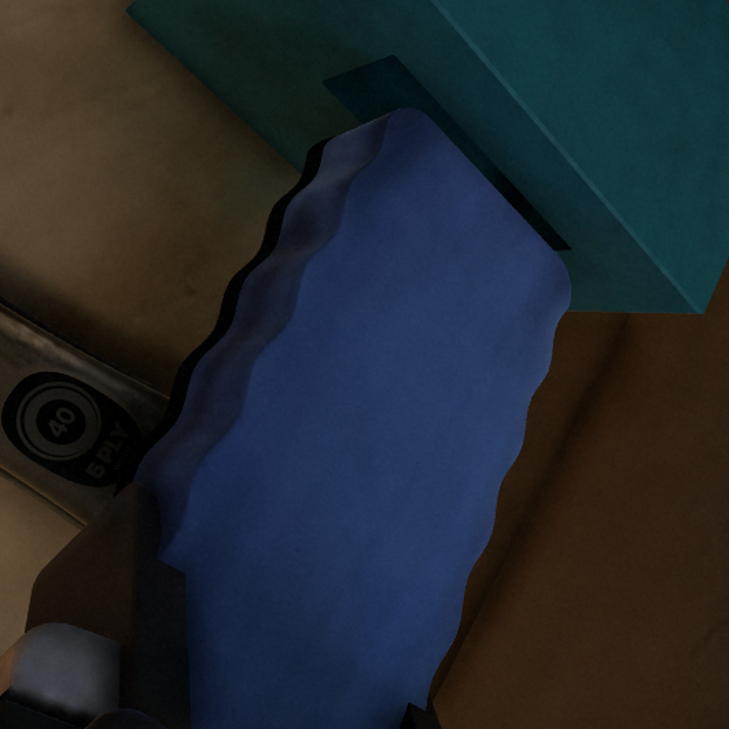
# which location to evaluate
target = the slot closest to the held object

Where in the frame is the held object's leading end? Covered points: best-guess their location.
(454, 199)
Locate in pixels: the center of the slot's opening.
(448, 167)
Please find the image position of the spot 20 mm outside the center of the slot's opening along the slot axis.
(400, 246)
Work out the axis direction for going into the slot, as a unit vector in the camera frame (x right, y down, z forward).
[0.49, -0.81, 0.33]
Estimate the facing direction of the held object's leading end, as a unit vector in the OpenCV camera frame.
[0.39, -0.80, 0.46]
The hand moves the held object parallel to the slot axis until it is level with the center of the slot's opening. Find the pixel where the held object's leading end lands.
(475, 165)
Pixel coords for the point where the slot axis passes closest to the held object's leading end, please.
(428, 200)
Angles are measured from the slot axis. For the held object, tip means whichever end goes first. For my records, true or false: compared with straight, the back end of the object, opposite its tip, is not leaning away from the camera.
True
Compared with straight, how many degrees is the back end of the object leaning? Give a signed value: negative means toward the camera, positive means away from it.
-8°
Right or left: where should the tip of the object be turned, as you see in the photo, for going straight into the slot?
right
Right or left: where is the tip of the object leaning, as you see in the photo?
left
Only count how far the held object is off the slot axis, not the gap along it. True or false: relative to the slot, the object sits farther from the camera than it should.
False
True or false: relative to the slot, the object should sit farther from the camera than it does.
True
